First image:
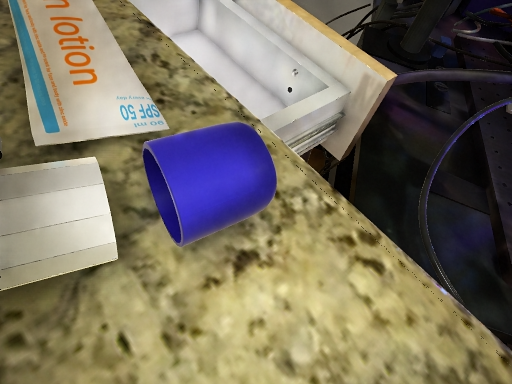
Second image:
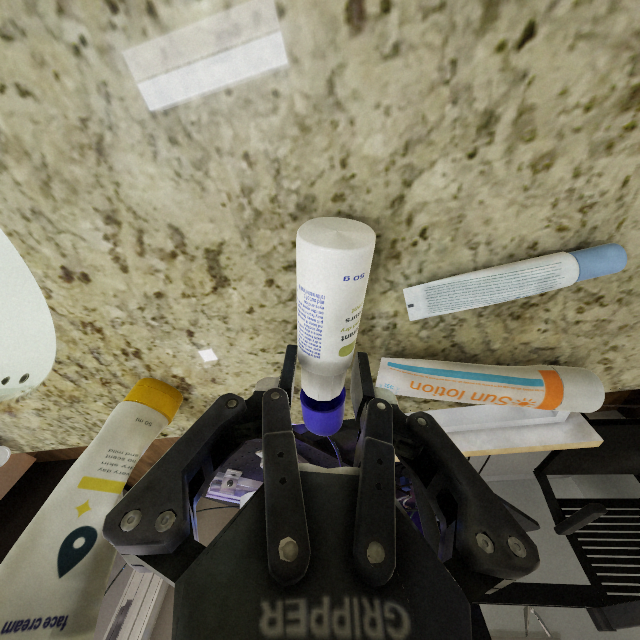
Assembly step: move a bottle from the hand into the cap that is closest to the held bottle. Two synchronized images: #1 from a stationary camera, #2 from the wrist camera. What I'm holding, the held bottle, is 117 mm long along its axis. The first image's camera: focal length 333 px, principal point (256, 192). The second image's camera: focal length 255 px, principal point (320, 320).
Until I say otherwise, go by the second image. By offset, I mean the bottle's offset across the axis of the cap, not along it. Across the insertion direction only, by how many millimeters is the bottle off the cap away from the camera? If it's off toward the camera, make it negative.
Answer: -3.4 mm

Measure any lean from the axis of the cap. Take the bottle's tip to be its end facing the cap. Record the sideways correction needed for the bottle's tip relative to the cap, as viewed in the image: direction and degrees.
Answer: Right, 4.2°

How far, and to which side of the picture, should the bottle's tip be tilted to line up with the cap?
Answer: 4.2° to the right

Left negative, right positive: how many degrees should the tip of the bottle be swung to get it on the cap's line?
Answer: 4.2°

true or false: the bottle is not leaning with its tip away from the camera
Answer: false

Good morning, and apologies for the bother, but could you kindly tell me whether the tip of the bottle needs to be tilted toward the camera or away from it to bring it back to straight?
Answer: Toward
